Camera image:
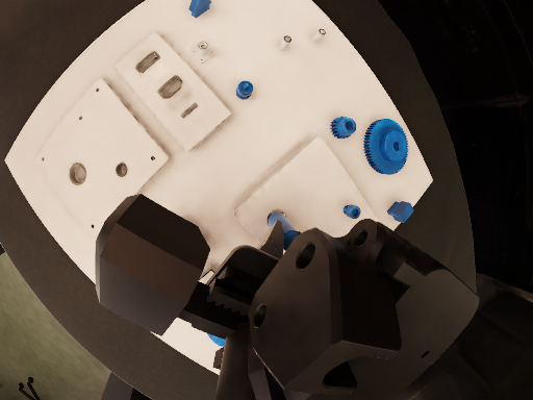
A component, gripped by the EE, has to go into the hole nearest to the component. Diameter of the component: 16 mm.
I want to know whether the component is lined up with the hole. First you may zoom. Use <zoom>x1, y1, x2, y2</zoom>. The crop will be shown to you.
<zoom>230, 160, 340, 270</zoom>
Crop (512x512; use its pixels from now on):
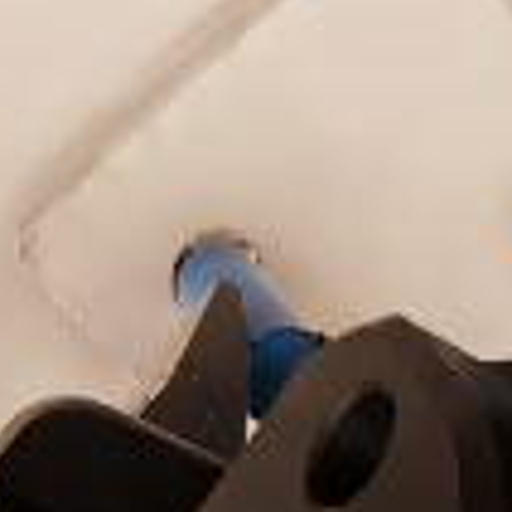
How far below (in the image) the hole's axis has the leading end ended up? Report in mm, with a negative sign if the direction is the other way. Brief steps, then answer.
Leading end at (217, 282), hole at (216, 277)
Gap along the axis ≈ 1.4 mm
Pushed straight in, it lands at (215, 280)
Its miss has a component of 3.1 px down in the image
Scale that way ≈ 5.08 px/mm
Offset = 3.1 / 5.08 = 0.6 mm
Answer: +0.6
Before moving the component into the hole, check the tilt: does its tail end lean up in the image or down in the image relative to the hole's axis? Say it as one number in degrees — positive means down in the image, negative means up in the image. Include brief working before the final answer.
Leading end at (217, 282)
30 mm back along its center line: (254, 336)
If it were straight, that would be at (262, 325)
The difference has a component of 9.9 px down in the image
At about 5.83 px/mm, that's 9.9 / 5.83 = 1.7 mm
Its tail end leans asin(1.7 / 30) = 3° that way, so its leading end points up in the image
Answer: +3
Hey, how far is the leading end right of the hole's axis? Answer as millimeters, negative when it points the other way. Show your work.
Leading end at (217, 282), hole at (216, 277)
Gap along the axis ≈ 1.4 mm
Pushed straight in, it lands at (215, 280)
Its miss has a component of 1.0 px left
Scale that way ≈ 5.04 px/mm
Offset = 1.0 / 5.04 = 0.2 mm
Answer: -0.2
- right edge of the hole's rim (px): (259, 275)
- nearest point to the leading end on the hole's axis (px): (218, 279)
